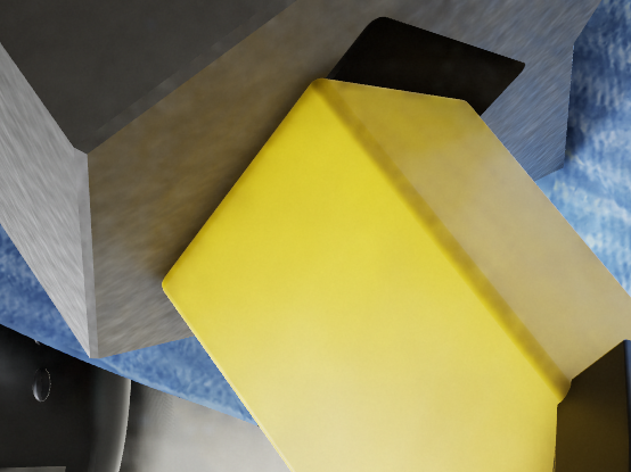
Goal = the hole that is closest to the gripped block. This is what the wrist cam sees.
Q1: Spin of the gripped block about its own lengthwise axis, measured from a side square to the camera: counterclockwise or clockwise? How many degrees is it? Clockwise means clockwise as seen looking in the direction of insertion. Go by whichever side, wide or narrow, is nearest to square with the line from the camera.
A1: Counterclockwise, 29.4 degrees
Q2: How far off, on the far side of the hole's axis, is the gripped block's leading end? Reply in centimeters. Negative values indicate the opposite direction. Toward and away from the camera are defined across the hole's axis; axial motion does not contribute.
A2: -0.27
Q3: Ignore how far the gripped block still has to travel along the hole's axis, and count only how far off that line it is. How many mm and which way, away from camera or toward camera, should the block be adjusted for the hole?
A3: 2.7 mm away from the camera.
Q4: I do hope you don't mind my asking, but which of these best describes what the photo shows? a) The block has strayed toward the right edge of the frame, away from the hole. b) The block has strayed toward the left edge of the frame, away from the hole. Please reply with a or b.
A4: b
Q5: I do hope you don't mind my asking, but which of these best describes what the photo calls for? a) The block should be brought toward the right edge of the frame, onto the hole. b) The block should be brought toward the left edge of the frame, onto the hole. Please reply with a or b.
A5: a
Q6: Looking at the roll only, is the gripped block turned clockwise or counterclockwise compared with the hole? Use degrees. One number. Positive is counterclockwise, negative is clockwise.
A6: +1.0
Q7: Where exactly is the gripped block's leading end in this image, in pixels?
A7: [319, 184]
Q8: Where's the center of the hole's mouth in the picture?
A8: [363, 161]
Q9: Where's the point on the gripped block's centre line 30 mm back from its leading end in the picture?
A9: [502, 421]
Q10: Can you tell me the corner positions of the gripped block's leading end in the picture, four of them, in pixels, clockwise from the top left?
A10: [313, 70], [465, 95], [323, 256], [152, 284]
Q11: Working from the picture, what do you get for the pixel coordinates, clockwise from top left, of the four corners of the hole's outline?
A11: [376, 13], [528, 64], [355, 249], [169, 276]
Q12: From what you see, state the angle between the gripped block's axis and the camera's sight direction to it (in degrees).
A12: 66.8 degrees
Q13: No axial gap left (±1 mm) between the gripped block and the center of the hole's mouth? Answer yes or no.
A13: Yes
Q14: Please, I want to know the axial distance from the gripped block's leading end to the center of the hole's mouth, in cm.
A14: 0.01 cm
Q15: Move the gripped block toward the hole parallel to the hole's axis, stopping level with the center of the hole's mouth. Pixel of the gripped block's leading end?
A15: [318, 183]
